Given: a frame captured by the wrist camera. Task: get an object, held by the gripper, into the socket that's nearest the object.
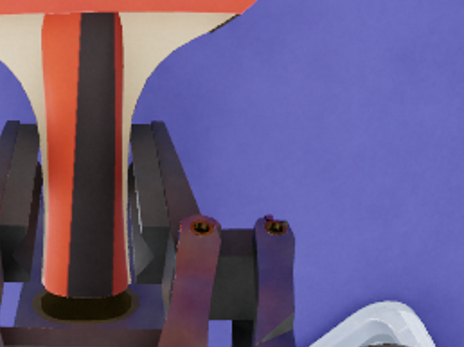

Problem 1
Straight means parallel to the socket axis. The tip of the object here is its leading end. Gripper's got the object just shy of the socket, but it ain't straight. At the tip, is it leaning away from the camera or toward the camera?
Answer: Away
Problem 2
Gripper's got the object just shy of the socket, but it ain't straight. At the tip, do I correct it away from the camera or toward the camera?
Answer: Toward
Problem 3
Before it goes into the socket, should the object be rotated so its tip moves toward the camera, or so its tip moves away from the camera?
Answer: It should be rotated so its tip moves toward the camera.
